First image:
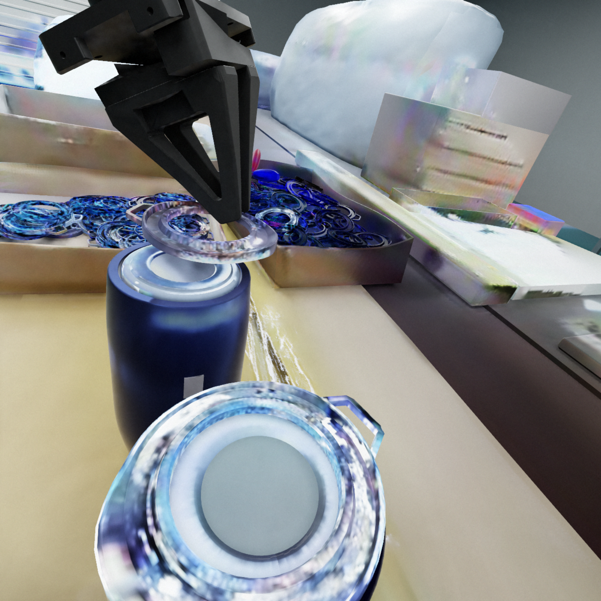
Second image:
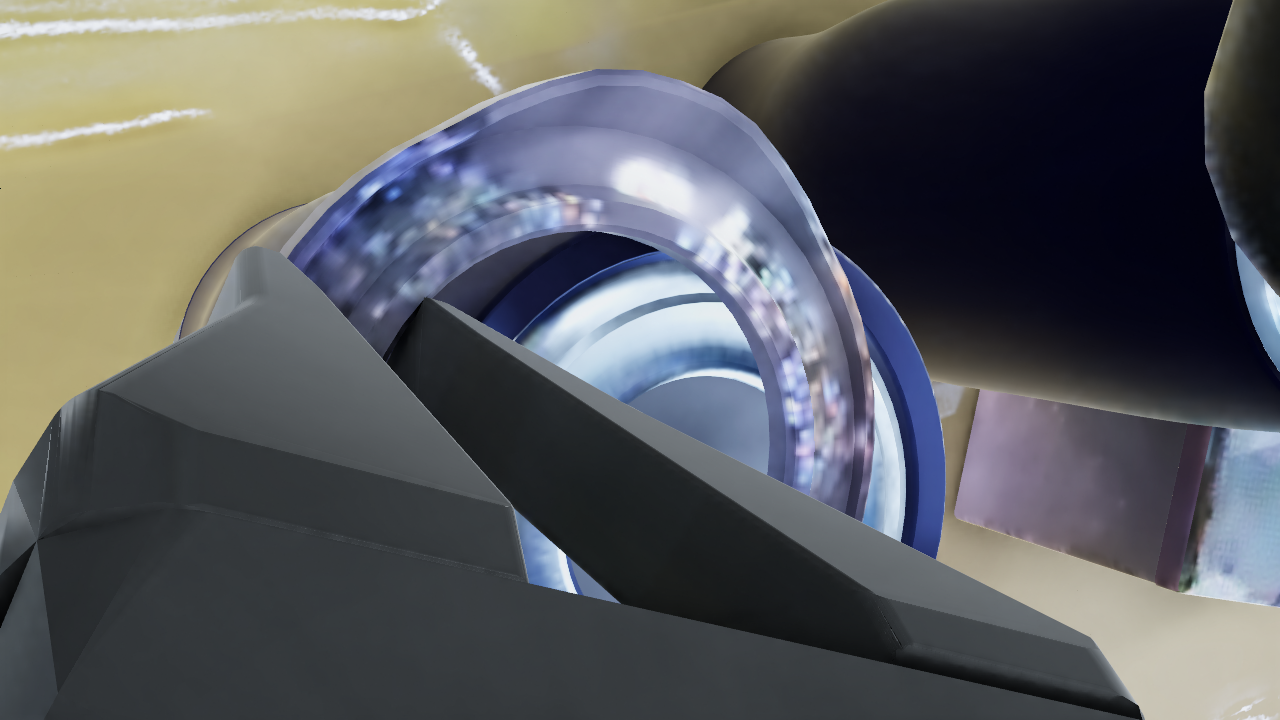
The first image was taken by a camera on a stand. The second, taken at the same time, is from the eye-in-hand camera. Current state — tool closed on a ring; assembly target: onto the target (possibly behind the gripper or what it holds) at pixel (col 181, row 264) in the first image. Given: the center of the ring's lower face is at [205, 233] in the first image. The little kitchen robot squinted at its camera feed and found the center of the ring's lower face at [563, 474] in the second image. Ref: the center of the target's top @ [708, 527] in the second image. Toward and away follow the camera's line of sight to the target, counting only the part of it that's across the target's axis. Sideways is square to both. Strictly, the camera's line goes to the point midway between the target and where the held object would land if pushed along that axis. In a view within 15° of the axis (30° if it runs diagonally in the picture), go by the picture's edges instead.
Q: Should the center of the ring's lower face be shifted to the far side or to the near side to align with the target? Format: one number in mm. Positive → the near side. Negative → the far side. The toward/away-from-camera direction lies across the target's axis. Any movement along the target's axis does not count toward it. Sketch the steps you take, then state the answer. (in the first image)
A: The first image: leading end at [205, 233], target at [181, 264]
The second image: leading end at [563, 474], target at [708, 527]
Let g be the gap along the axis, d the offset away from the first image's camera, and s the offset to the right in the first image
s ≈ 12.0 mm
In the first image it looks 18.6 mm out along the axis: 0.87 g + 0.49 d - 0.02 s = 18.6
In the second image it looks -15.7 mm out along the axis: 0.51 g - 0.73 d - 0.46 s = -15.7
Solving: g = 9.9 mm, d = 20.9 mm
Answer: 20.9

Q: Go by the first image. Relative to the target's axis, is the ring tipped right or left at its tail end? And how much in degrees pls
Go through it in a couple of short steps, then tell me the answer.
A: Leading end at [205, 233]
10 mm back along its center line: [207, 216]
If it were straight, that would be at [206, 216]
The difference has a component of 0.1 px right
At about 1.86 px/mm, that's 0.1 / 1.86 = 0.1 mm
Its tail end leans asin(0.1 / 10) = 1° that way, so its leading end points left
Answer: right, 1°
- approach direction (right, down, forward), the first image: [-0.21, 0.82, 0.53]
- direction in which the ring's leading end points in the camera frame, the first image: [-0.21, 0.82, 0.53]
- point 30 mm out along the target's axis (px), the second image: [852, 590]
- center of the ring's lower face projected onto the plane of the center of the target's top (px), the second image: [529, 458]
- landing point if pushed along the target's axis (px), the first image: [204, 248]
